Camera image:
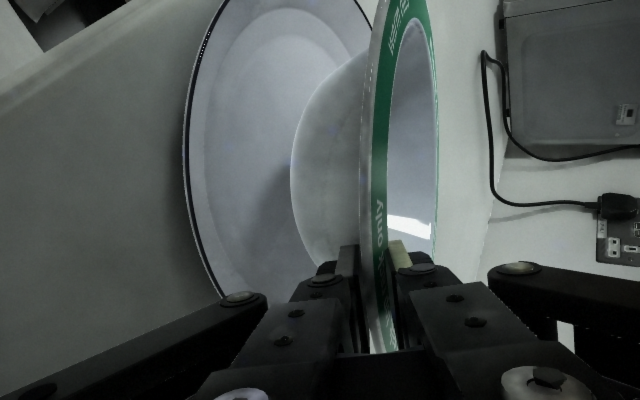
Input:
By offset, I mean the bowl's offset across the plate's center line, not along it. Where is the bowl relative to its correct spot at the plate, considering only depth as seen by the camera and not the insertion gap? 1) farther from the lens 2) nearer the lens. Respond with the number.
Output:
2
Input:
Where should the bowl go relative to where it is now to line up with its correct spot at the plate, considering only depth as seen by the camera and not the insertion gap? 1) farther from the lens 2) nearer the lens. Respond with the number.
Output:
1
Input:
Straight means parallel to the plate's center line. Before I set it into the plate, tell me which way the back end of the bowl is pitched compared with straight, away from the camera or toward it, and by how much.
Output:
Away from the camera by 10°
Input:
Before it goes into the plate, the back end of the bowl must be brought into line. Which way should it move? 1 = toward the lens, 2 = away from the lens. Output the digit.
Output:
1
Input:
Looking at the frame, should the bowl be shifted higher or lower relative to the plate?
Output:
Higher
